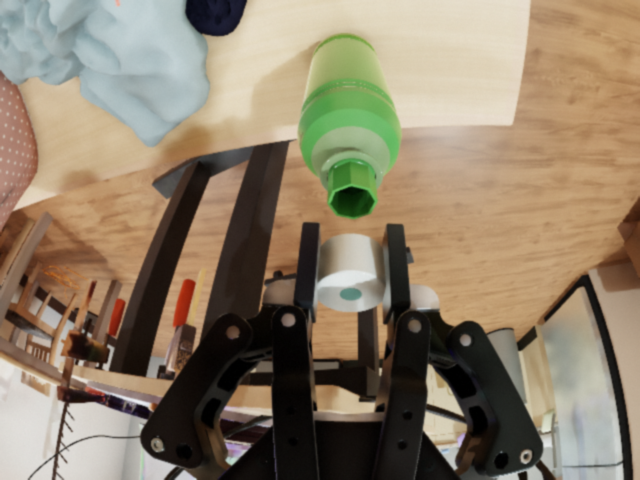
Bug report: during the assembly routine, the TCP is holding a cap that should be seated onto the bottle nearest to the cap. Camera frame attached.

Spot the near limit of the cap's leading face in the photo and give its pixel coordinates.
[350, 232]
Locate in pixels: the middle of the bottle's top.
[352, 202]
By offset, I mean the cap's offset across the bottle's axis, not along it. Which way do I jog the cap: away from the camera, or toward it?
toward
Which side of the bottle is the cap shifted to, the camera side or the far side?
The far side, 6.6 mm.
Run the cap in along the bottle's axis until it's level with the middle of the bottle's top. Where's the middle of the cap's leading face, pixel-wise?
[350, 211]
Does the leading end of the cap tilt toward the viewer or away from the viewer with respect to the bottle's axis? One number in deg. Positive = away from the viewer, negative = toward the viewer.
+6
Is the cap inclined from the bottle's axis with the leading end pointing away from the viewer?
Yes
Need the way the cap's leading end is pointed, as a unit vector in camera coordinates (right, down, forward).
[0.07, -0.72, 0.69]
